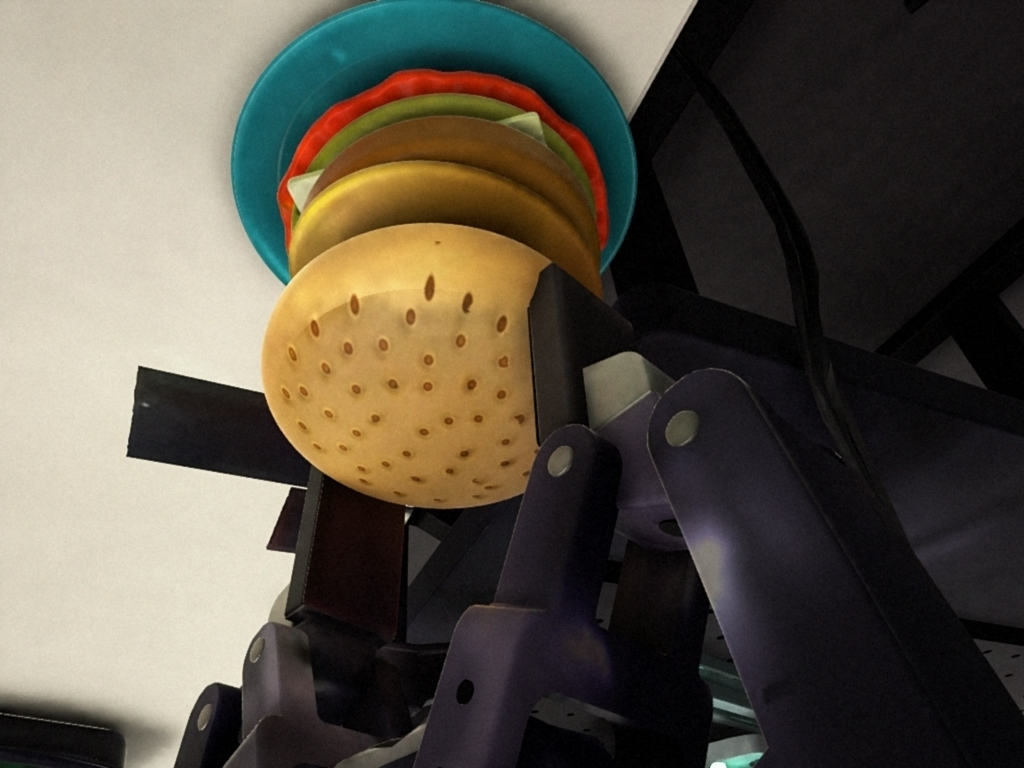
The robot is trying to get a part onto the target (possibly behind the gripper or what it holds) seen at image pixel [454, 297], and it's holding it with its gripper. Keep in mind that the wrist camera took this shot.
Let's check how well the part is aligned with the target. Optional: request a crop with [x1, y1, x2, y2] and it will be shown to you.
[50, 40, 660, 650]
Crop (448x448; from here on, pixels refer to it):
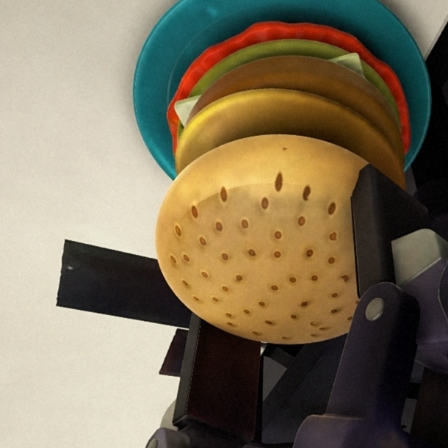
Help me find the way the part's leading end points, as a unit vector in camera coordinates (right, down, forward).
[0.00, -0.69, 0.72]
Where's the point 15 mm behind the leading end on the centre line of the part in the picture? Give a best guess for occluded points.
(282, 275)
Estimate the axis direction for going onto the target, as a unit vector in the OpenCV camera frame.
[-0.07, -0.74, 0.67]
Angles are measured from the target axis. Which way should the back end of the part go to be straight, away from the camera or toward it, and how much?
Away from the camera, 4 degrees.
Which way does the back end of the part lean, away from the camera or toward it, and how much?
Toward the camera, 4 degrees.
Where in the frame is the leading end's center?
(286, 236)
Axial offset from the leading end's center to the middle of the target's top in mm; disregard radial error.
16 mm
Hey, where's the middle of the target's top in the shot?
(297, 188)
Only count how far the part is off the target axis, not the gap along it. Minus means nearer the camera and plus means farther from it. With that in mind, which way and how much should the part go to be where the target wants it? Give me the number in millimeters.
-3 mm
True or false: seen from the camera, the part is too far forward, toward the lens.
False
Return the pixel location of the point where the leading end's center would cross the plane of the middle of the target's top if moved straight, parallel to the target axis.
(286, 197)
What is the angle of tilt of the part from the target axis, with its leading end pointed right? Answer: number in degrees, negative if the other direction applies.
5
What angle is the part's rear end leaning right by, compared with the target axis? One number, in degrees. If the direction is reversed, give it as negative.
-5
